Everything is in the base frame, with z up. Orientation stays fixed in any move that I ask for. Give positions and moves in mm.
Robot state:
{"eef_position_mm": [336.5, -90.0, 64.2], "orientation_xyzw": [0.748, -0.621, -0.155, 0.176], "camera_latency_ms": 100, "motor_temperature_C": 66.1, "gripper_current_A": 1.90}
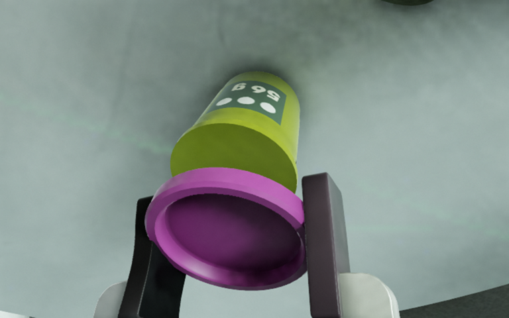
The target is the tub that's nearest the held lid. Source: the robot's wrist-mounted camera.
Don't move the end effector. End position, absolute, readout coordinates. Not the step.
[336.5, -90.0, 64.2]
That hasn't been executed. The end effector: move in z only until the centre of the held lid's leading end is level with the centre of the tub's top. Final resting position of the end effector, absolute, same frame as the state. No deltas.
[336.5, -90.0, 36.9]
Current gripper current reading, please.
1.90 A
